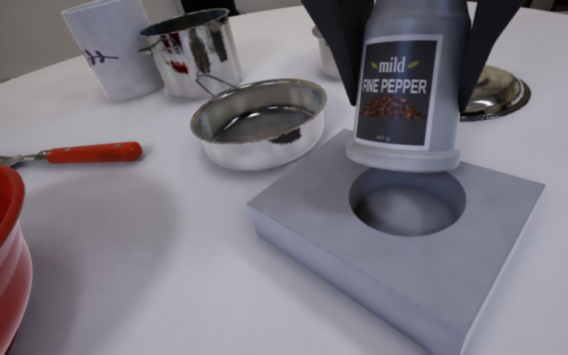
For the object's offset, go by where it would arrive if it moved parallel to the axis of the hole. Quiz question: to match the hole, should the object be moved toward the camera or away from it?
Toward it

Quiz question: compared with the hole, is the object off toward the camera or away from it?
Away from it

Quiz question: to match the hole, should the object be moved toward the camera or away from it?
Toward it

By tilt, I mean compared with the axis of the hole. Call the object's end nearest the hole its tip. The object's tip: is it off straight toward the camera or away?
Toward, by 24°.

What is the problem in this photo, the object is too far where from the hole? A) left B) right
A

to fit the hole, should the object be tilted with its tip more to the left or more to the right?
right

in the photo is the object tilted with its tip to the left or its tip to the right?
left
